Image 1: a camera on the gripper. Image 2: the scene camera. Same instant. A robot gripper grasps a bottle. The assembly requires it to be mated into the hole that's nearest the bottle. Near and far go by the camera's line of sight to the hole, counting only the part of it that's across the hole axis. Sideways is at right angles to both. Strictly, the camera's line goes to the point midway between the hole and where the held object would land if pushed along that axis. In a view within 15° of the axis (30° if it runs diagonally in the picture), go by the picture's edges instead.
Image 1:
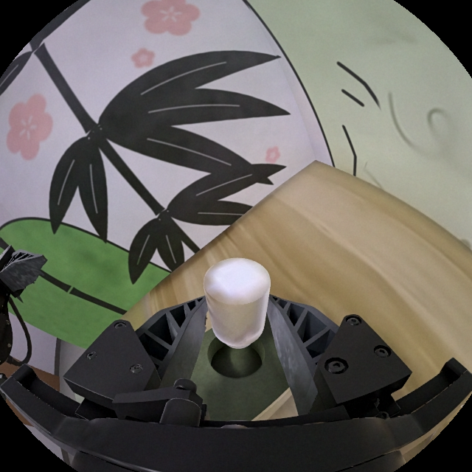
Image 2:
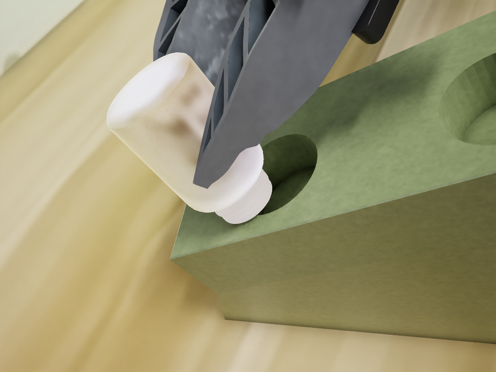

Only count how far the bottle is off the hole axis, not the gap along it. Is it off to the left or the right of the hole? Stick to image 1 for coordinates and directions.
right
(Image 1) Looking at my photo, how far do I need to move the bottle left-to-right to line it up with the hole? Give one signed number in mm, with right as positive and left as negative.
-1.7 mm
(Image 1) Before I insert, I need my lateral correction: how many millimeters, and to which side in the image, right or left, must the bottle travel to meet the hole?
1.7 mm, left
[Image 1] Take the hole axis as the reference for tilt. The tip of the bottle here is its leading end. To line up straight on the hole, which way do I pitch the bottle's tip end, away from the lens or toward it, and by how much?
Toward the lens, 3°
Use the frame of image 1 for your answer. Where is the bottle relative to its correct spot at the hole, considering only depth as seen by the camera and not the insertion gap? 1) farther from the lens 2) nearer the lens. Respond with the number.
1
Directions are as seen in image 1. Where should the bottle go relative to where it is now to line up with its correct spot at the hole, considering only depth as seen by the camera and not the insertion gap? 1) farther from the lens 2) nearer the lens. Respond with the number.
2
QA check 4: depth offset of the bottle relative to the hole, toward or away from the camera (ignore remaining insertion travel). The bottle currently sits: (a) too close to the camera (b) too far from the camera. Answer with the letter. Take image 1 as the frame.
b
